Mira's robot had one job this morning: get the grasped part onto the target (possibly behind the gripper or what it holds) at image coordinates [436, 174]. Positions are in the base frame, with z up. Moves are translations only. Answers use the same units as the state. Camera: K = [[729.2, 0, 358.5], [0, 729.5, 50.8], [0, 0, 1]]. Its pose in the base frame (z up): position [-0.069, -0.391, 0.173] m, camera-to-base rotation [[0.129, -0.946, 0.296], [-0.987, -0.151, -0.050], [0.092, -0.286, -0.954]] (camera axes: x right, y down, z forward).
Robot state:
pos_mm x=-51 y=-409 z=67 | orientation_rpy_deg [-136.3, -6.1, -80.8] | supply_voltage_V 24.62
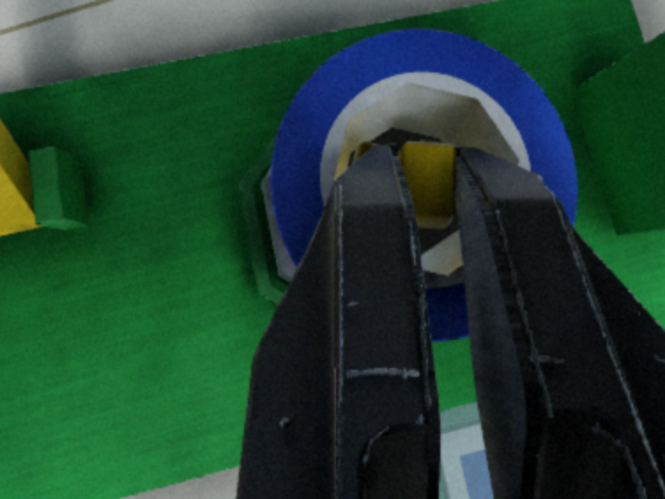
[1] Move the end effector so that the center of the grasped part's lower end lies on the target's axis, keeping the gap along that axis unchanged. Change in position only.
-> x=4 y=-3 z=0
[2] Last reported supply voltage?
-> 24.62 V
